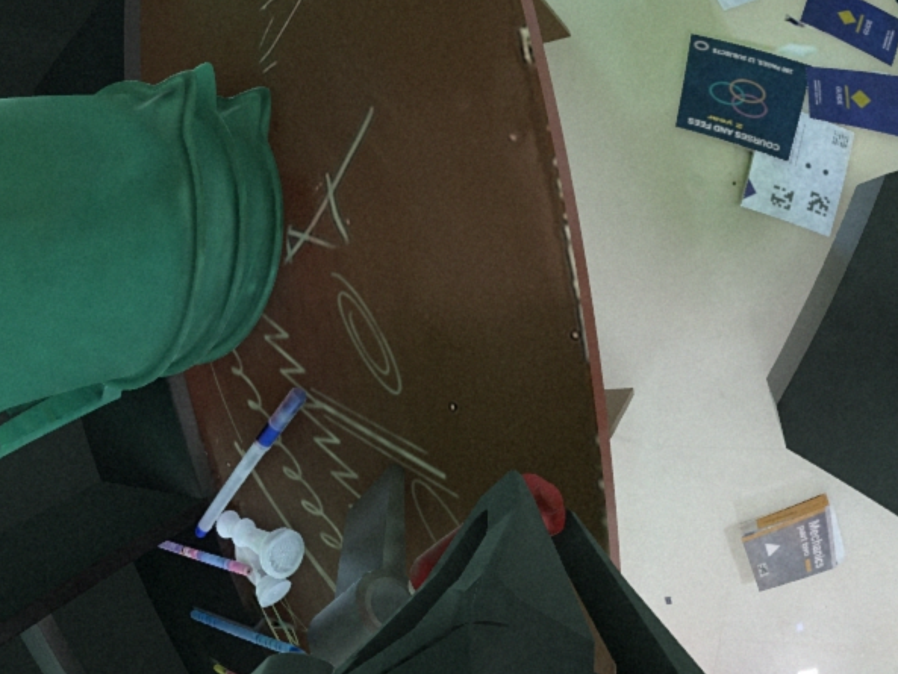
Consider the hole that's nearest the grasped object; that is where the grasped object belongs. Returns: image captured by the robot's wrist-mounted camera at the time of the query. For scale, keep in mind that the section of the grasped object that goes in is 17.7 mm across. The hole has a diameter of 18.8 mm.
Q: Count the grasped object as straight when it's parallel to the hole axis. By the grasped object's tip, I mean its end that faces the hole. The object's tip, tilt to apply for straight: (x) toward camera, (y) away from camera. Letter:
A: x
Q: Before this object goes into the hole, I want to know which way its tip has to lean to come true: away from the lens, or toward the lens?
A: Toward the lens
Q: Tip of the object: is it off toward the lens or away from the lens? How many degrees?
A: Away from the lens, 2.8°
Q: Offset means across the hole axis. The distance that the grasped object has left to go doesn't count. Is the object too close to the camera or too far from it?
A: Too far
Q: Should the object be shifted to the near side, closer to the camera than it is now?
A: Yes
